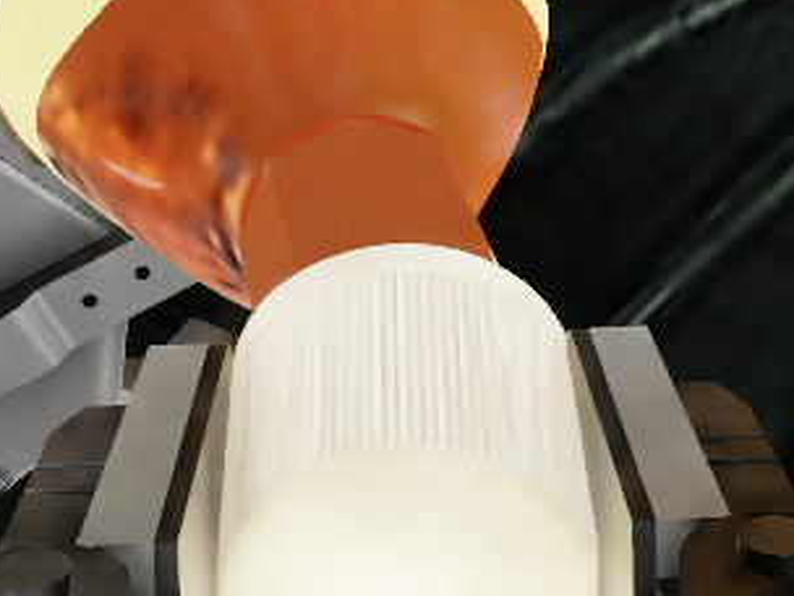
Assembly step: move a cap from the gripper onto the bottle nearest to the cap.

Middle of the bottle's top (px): (397, 341)
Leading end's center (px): (405, 379)
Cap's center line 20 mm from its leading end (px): (410, 549)
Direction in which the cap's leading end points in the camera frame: [-0.05, -0.39, 0.92]
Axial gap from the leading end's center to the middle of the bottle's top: 6 mm
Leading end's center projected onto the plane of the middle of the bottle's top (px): (390, 338)
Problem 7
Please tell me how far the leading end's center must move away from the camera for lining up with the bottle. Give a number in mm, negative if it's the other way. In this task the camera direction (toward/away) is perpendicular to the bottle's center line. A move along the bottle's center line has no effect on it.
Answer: 1
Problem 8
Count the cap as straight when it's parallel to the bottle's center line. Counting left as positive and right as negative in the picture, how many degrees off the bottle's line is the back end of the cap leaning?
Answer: 12°
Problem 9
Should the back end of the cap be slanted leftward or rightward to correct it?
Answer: It should be slanted rightward.
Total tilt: 12°
